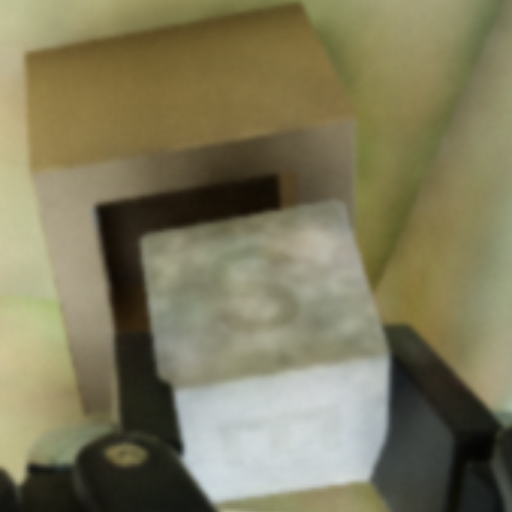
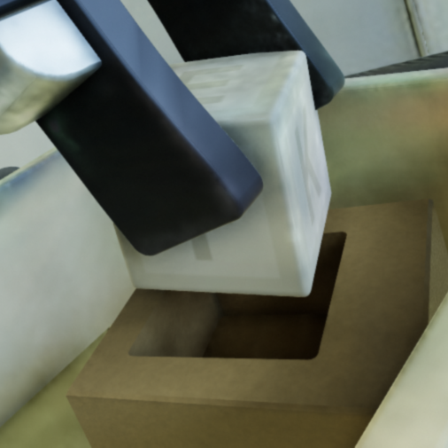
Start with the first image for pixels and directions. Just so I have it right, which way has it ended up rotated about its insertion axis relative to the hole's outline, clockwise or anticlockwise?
Anticlockwise
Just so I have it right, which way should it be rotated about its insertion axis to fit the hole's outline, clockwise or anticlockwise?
Clockwise
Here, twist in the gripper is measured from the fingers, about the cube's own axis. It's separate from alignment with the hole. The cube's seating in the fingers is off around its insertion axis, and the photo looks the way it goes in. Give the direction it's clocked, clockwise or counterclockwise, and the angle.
counterclockwise, 13°
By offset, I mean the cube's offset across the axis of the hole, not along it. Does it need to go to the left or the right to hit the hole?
left
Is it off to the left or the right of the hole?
right
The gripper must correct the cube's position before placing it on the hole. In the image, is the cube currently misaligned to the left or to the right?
To the right
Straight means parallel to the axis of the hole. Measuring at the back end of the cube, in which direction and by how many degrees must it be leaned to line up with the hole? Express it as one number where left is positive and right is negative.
-2°
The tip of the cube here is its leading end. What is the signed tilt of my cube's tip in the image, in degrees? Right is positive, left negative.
2°
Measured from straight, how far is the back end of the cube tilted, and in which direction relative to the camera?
8°, away from the camera
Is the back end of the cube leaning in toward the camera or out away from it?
away
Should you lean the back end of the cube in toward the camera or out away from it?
toward
